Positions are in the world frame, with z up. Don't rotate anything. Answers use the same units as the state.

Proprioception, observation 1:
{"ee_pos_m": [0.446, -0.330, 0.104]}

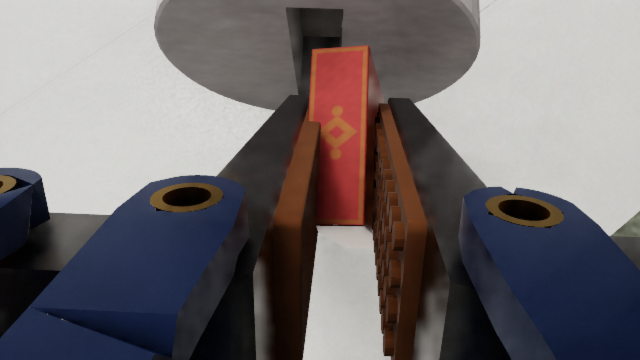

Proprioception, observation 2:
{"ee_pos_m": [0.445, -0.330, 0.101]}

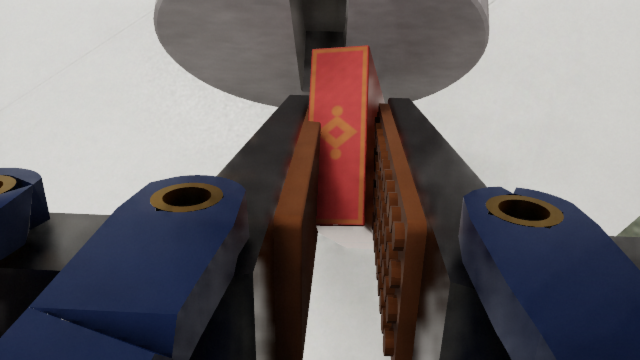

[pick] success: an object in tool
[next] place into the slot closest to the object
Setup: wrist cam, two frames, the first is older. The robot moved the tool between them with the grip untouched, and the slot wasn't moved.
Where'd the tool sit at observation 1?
[0.446, -0.330, 0.104]
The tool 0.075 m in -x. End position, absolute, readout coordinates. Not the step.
[0.370, -0.330, 0.101]
